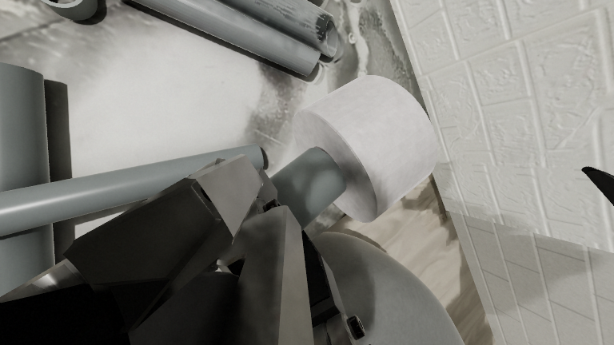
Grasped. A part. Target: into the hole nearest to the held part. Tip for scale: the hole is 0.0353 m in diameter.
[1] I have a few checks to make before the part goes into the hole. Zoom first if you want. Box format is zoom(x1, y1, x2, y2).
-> zoom(240, 50, 390, 200)
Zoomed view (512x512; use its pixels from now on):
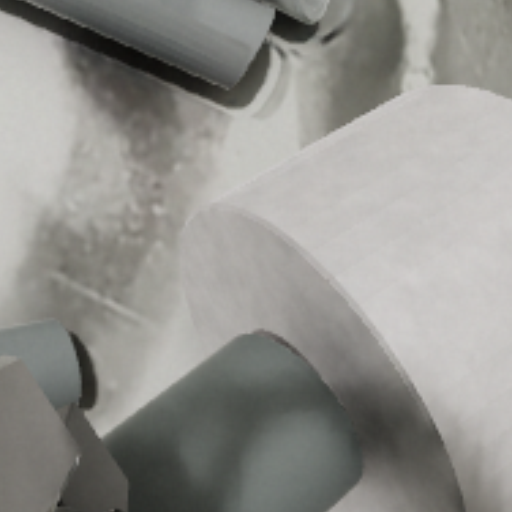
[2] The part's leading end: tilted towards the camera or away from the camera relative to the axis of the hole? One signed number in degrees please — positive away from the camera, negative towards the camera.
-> 6.4
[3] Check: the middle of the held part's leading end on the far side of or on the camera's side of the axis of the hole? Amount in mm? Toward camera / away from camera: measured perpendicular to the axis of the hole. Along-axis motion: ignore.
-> Camera's side, 14 mm
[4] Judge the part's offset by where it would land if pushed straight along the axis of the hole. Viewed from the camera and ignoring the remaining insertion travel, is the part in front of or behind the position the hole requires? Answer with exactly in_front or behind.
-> in_front
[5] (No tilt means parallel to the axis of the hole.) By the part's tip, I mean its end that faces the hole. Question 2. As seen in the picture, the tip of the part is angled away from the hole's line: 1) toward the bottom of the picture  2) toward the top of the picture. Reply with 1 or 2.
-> 2
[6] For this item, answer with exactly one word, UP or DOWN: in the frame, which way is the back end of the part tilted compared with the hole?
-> DOWN
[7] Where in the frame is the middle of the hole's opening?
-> (301, 409)
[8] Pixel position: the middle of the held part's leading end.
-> (291, 413)
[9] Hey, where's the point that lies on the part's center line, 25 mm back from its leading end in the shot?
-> (183, 503)
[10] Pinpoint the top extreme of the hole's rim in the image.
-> (250, 333)
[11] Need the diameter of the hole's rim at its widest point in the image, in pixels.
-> 184 px
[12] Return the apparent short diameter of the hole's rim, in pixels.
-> 63 px
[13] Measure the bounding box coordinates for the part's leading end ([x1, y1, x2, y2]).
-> [226, 332, 364, 488]
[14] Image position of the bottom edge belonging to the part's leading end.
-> (351, 487)
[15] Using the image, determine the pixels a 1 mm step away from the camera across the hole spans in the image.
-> 1.8
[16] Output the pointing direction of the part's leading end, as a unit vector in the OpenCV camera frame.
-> [0.73, -0.58, 0.37]
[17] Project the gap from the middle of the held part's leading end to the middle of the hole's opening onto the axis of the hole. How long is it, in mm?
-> 7 mm
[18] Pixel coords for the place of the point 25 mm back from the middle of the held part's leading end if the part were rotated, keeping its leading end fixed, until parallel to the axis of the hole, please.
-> (172, 493)
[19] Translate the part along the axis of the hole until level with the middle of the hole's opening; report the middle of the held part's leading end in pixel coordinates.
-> (323, 392)
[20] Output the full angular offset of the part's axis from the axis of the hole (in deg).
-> 8.4 degrees
